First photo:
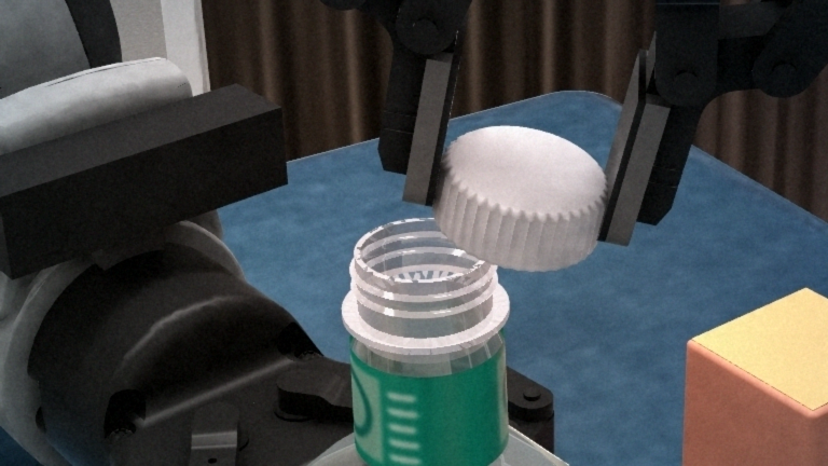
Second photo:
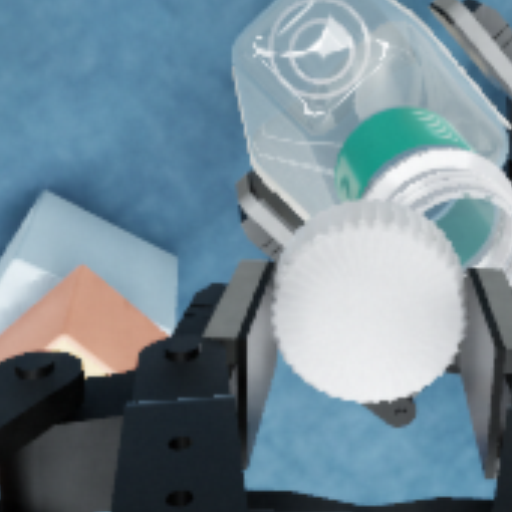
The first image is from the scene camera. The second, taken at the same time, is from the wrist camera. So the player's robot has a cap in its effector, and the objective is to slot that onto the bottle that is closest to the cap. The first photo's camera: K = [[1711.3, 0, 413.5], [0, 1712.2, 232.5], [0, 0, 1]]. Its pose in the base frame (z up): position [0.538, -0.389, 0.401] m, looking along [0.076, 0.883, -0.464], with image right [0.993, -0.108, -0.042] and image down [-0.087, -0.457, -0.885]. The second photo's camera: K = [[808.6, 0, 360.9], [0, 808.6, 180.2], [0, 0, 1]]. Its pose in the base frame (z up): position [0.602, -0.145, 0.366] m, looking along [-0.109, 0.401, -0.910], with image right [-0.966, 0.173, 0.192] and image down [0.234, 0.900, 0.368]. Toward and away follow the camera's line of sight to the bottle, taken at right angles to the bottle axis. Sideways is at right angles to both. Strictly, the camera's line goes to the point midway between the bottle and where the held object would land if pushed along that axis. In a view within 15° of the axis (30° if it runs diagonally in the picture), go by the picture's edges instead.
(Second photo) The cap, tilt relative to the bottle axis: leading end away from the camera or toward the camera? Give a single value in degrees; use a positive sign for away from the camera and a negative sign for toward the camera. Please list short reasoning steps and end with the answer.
Leading end at [369, 286]
10 mm back along its center line: [368, 307]
If it were straight, that would be at [379, 312]
The difference has a component of 8.7 px toward the camera
At about 4.59 px/mm, that's 8.7 / 4.59 = 1.9 mm
Its tail end leans asin(1.9 / 10) = 11° that way, so its leading end points away from the camera
=> 11
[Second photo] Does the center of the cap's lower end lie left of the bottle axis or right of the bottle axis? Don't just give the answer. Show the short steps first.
Leading end at [369, 286], bottle at [459, 257]
Gap along the axis ≈ 6.0 mm
Pushed straight on, it lands at [363, 272]
Its miss has a component of 91.1 px left
Scale that way ≈ 4.88 px/mm
Offset = 91.1 / 4.88 = 18.7 mm
=> Left
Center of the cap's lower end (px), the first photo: [515, 221]
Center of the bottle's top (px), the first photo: [422, 249]
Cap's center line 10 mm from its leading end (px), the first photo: [523, 183]
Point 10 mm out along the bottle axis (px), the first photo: [421, 208]
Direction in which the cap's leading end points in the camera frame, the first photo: [-0.16, 0.81, 0.56]
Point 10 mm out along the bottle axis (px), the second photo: [474, 281]
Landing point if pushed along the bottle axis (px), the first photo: [515, 246]
